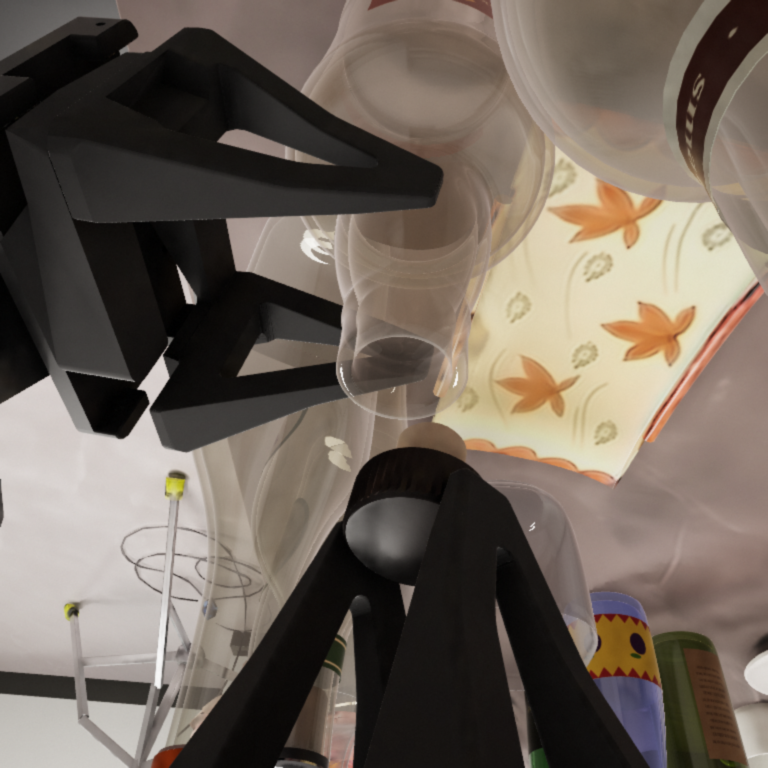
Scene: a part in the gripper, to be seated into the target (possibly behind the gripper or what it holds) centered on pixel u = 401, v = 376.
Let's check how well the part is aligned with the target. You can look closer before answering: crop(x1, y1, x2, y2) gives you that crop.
crop(290, 260, 650, 620)
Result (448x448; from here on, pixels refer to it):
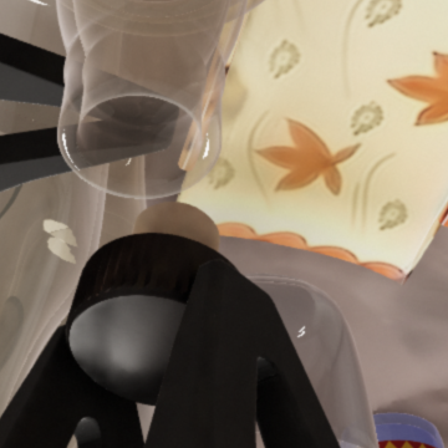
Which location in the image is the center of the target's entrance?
(138, 144)
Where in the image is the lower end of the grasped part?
(177, 231)
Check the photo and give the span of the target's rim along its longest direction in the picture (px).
126 px
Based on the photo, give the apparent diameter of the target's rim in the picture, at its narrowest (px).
91 px
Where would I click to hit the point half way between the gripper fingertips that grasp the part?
(160, 310)
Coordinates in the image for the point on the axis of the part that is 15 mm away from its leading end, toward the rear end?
(164, 294)
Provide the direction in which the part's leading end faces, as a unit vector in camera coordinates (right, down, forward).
[0.19, -0.61, 0.77]
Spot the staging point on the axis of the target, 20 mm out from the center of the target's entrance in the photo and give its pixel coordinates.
(131, 228)
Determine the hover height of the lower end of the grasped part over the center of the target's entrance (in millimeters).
13.1 mm
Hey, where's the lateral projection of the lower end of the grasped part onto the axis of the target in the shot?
(134, 197)
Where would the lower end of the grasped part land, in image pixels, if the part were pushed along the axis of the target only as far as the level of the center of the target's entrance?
(178, 178)
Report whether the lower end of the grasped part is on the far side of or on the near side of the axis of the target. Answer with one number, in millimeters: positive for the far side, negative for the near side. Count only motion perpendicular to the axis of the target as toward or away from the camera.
8.1
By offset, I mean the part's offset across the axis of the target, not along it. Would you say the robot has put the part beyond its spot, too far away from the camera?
Yes
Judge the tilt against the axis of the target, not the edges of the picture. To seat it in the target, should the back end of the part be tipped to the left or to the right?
right
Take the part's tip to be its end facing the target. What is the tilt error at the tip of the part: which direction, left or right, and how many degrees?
Right, 6.4°
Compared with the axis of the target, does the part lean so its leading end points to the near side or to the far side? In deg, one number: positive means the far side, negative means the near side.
5.9
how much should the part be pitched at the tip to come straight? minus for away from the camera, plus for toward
+5.9°
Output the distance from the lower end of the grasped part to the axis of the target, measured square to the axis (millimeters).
11.2 mm
